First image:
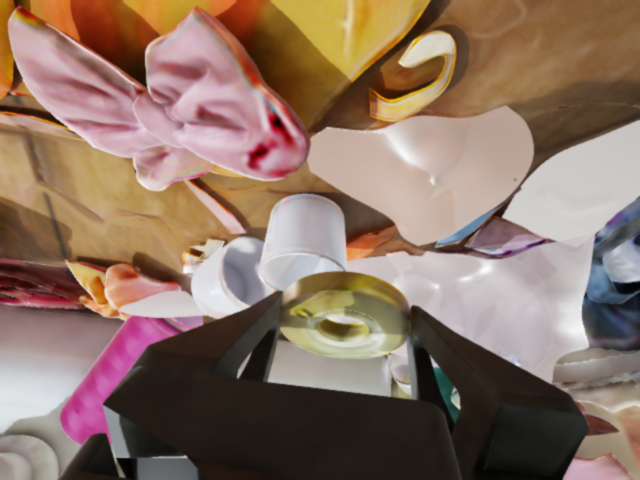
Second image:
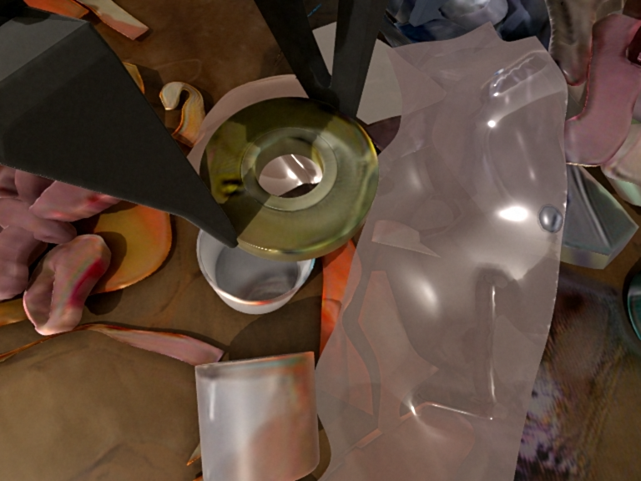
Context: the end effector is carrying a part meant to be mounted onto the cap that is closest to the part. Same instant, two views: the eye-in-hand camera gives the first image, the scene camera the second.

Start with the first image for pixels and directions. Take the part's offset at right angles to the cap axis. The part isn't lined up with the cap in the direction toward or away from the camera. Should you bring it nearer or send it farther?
Farther
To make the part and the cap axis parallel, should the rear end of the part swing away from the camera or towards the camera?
away
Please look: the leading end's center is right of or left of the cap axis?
right
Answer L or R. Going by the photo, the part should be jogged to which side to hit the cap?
L
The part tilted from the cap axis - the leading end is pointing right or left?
right
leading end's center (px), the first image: x=344, y=310
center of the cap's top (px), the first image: x=303, y=277
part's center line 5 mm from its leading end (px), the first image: x=343, y=320
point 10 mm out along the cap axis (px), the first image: x=301, y=296
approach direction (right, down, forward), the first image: [0.04, -0.82, 0.57]
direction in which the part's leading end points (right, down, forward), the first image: [0.11, -0.73, 0.68]
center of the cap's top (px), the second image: x=257, y=245
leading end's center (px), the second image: x=291, y=182
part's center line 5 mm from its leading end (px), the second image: x=290, y=174
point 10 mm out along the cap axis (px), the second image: x=258, y=236
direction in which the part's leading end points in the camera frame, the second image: [-0.01, 0.36, 0.93]
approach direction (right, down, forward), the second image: [-0.16, 0.33, 0.93]
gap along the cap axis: 17.7 mm
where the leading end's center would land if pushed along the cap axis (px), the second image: x=287, y=203
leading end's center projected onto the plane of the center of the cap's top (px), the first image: x=344, y=276
